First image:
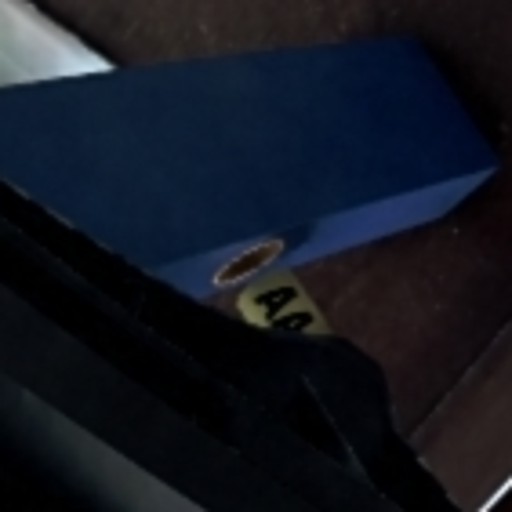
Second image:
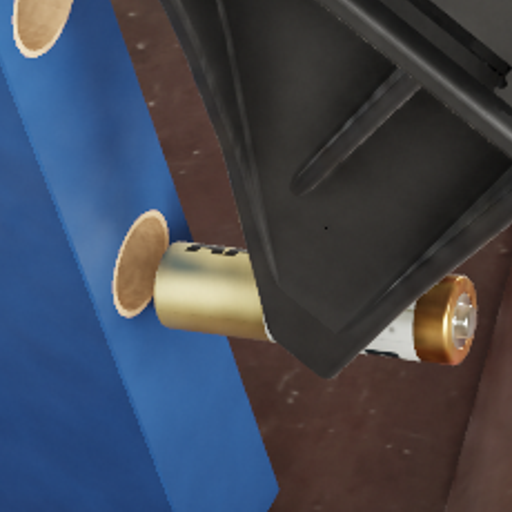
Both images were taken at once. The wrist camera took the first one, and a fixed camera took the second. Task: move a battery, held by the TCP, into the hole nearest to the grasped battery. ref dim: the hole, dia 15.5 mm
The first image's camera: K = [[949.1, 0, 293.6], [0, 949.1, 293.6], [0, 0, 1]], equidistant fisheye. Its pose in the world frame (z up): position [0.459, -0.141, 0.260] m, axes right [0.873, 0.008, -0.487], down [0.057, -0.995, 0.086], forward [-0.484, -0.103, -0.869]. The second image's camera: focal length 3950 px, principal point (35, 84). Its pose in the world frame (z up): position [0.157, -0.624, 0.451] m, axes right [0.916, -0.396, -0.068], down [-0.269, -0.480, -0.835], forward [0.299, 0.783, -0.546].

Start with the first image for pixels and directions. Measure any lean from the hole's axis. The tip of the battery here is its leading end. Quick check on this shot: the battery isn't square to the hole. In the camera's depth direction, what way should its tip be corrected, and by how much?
Toward the camera, 8°

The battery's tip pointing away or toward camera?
away

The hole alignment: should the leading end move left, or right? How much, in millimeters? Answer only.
left, 0.2 mm

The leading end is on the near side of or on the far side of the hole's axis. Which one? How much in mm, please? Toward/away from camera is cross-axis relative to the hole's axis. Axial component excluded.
far side, 1.9 mm

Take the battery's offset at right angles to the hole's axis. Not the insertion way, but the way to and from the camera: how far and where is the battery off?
1.9 mm too far from the camera

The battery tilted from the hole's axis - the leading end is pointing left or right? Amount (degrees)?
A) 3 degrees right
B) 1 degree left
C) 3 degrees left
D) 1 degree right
C

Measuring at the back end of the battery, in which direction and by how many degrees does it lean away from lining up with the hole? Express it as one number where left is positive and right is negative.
-3°
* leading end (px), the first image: (263, 286)
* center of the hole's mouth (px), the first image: (248, 263)
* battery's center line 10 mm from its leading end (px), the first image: (287, 323)
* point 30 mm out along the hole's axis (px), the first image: (318, 382)
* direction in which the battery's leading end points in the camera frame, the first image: [-0.52, -0.78, 0.33]
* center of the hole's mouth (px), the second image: (141, 263)
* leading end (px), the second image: (171, 284)
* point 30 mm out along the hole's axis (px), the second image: (308, 313)
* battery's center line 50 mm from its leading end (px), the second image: (469, 321)
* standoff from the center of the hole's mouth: 5.8 mm
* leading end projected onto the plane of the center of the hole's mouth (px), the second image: (139, 275)
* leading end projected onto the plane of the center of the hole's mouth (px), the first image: (250, 264)

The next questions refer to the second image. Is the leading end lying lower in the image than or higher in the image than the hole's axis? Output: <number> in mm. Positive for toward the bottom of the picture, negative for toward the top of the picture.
1.8

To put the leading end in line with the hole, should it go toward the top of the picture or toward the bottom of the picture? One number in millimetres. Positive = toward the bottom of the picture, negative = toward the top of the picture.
-1.8
